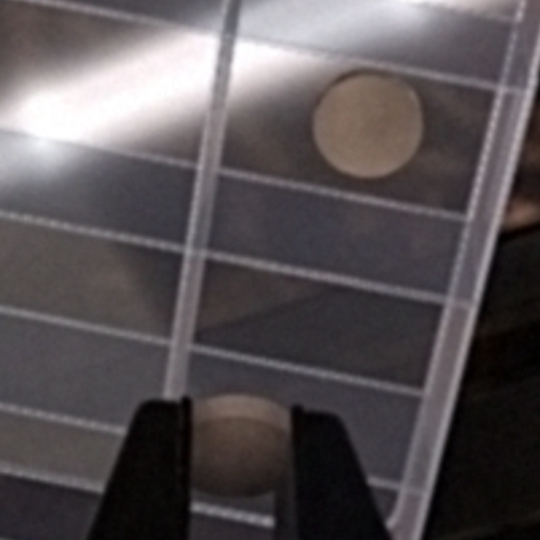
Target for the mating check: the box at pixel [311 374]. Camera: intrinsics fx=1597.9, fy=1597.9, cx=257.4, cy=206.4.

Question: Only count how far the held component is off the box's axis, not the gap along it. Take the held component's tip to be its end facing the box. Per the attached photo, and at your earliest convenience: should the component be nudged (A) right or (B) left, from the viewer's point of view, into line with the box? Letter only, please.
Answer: A

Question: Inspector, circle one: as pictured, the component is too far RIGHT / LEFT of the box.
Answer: Left

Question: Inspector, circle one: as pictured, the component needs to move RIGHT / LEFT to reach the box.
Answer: Right

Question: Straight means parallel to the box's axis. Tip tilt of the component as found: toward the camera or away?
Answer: As found, the tip is tilted 15.3° toward the camera.

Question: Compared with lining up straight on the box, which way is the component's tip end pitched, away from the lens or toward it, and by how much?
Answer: Toward the lens, 15.3°

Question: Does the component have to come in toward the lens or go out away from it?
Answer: out

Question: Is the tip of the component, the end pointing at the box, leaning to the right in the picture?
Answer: No

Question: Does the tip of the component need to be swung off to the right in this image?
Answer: Yes.

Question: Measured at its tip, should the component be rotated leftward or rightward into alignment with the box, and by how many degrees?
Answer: Rightward, 9.5°
